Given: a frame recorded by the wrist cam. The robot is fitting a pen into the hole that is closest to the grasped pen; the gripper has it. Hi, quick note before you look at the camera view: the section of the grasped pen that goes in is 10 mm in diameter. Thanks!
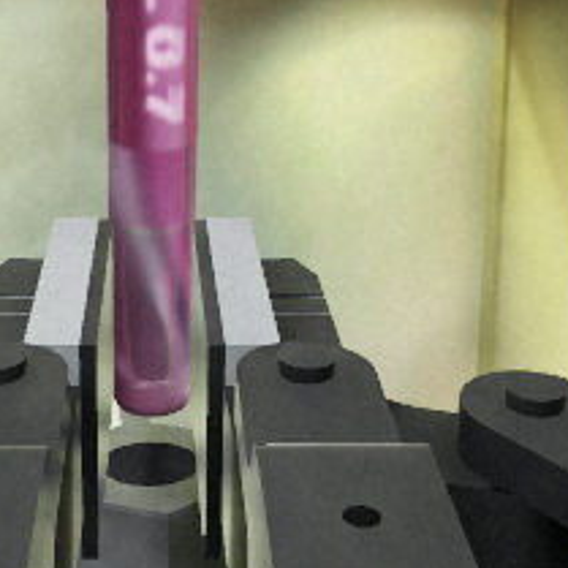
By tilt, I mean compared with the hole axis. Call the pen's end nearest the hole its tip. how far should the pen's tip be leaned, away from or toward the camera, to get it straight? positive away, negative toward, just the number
-7°

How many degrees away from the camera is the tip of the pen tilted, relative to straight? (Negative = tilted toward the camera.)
7°

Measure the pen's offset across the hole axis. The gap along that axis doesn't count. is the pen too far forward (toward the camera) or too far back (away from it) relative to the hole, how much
too far back, 1.9 mm

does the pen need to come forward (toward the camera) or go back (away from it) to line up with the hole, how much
forward, 1.9 mm
